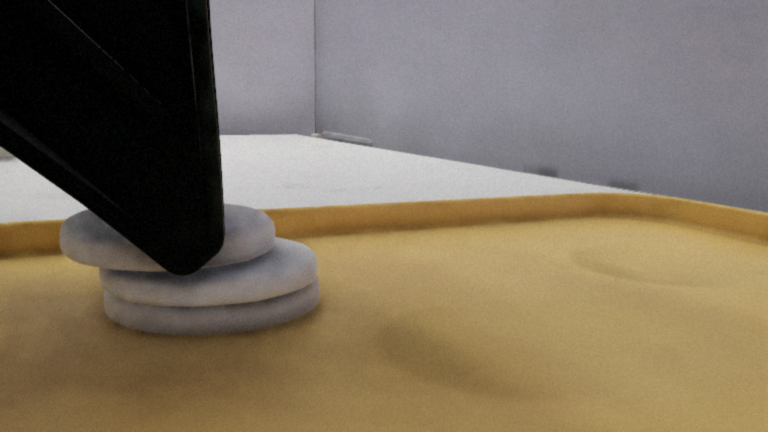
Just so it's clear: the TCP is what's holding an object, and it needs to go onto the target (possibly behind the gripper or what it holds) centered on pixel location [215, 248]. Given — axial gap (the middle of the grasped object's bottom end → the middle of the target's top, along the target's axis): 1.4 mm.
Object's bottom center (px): [172, 244]
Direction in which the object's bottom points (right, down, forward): [-0.05, 0.98, 0.19]
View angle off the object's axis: 76°
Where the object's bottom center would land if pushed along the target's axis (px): [172, 249]

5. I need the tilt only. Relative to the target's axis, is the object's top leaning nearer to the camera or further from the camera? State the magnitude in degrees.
Nearer, 1°

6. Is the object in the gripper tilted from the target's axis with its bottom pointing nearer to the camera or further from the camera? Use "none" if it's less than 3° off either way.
none

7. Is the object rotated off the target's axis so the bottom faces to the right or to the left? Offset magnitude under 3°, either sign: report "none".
none
